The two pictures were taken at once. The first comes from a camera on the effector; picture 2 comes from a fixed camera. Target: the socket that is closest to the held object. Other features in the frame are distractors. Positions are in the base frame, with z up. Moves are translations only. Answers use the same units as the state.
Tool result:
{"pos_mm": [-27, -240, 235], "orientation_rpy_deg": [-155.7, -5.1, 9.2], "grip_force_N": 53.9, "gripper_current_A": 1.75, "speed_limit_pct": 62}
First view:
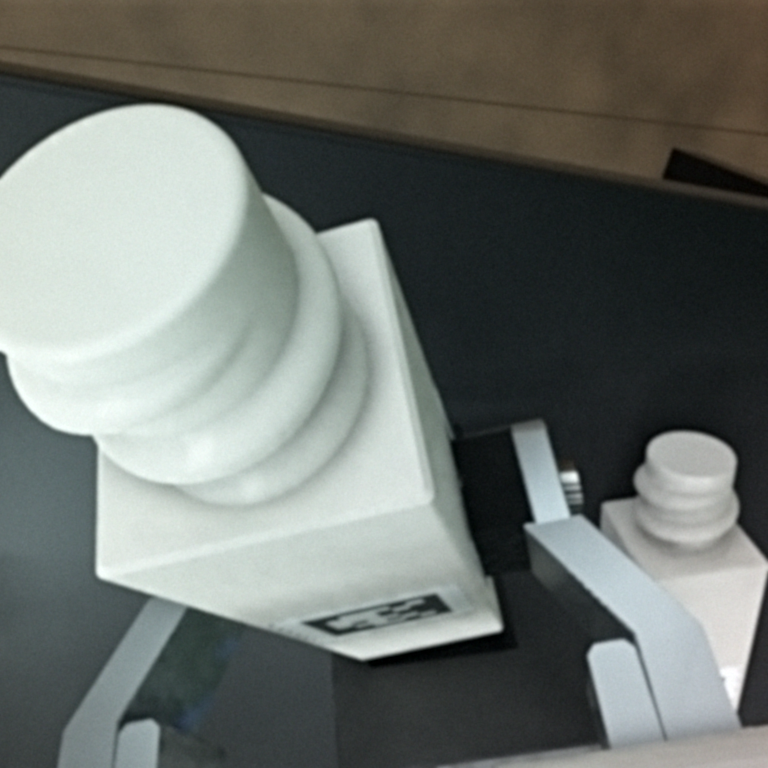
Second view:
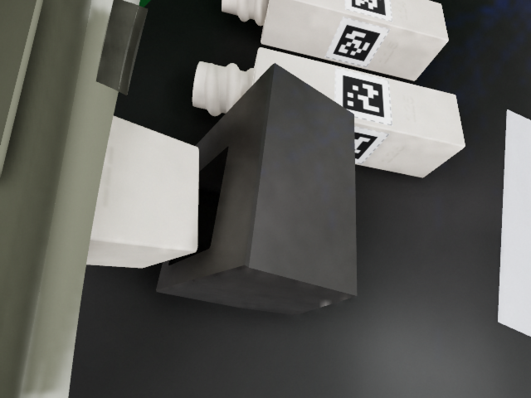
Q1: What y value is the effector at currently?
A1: -240
